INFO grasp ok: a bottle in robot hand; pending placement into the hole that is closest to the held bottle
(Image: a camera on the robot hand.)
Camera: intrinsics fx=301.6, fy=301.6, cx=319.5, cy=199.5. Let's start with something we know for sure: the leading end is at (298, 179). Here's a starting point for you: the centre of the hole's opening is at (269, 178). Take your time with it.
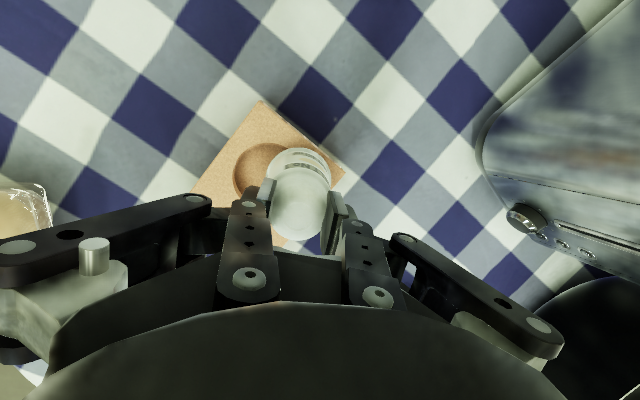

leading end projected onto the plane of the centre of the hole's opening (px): (298, 178)

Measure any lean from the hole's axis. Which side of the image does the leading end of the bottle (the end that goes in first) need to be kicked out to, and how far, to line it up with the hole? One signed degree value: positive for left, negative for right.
4°
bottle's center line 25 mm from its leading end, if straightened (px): (301, 190)

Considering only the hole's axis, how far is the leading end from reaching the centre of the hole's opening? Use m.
Unclear from nearly end-on: roughly 0.0000 to 0.0190 m. A side view would help.
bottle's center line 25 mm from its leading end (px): (298, 189)

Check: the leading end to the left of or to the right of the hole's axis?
right

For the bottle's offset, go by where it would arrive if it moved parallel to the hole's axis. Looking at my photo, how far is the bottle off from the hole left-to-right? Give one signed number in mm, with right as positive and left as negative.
+20.4 mm
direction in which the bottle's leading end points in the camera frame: [-0.06, -0.31, 0.95]
